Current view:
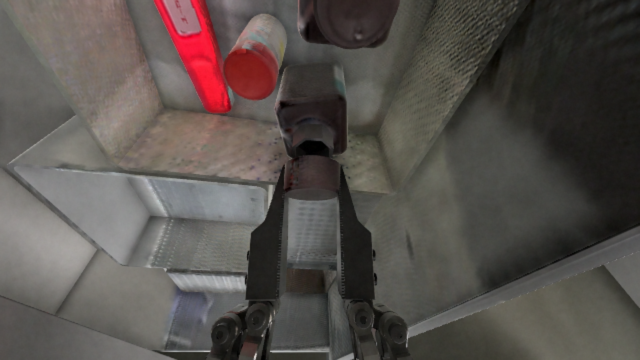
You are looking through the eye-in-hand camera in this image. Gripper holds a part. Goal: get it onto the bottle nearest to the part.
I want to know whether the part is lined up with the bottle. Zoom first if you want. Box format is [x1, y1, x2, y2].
[280, 120, 380, 220]
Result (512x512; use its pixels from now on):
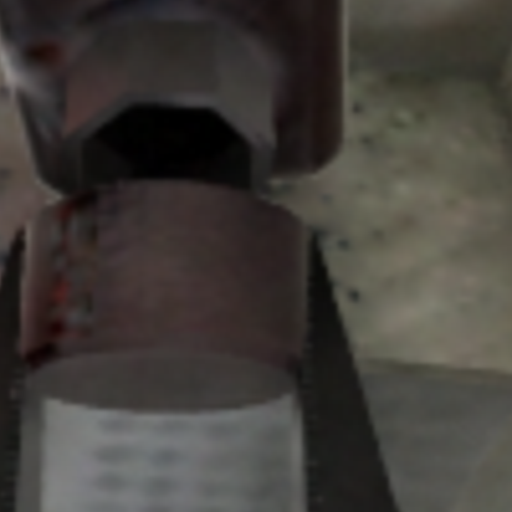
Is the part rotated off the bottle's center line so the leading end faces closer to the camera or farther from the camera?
closer
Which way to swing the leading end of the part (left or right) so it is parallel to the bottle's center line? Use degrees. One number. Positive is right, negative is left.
-1
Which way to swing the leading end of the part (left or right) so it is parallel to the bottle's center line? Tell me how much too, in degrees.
left, 1 degree
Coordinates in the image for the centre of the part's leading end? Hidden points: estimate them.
(168, 233)
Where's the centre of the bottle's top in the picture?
(167, 175)
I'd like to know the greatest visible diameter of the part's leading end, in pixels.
282 px
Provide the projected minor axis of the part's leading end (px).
100 px
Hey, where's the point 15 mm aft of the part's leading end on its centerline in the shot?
(165, 383)
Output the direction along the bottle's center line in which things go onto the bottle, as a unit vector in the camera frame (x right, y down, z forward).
[-0.01, -0.75, 0.67]
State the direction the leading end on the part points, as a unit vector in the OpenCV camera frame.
[0.01, -0.96, 0.29]
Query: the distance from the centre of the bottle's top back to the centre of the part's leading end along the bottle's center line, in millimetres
8 mm
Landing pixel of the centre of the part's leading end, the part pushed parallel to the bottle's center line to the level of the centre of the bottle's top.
(169, 175)
